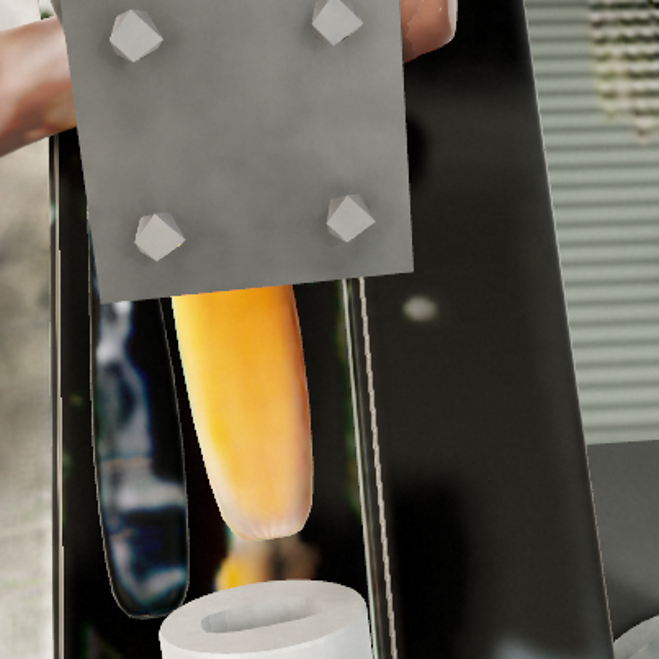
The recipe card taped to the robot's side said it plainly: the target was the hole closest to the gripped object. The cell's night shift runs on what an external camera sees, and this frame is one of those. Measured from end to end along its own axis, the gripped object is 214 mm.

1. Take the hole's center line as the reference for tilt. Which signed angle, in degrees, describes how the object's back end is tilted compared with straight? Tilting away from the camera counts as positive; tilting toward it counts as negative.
+13.3°

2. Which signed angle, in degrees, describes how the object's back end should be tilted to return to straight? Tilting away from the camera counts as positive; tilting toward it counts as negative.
-13.3°

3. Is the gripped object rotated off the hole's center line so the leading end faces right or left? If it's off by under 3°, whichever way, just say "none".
none

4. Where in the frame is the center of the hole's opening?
[262, 614]

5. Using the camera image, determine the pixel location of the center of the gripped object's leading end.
[272, 537]

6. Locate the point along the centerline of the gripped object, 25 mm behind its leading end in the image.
[242, 364]

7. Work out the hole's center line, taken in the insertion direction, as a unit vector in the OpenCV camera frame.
[0.11, 0.96, 0.24]

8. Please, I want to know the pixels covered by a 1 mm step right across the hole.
7.0

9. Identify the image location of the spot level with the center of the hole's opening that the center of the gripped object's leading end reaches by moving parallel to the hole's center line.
[282, 610]

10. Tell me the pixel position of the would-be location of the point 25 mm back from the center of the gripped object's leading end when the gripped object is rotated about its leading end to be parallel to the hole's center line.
[249, 365]
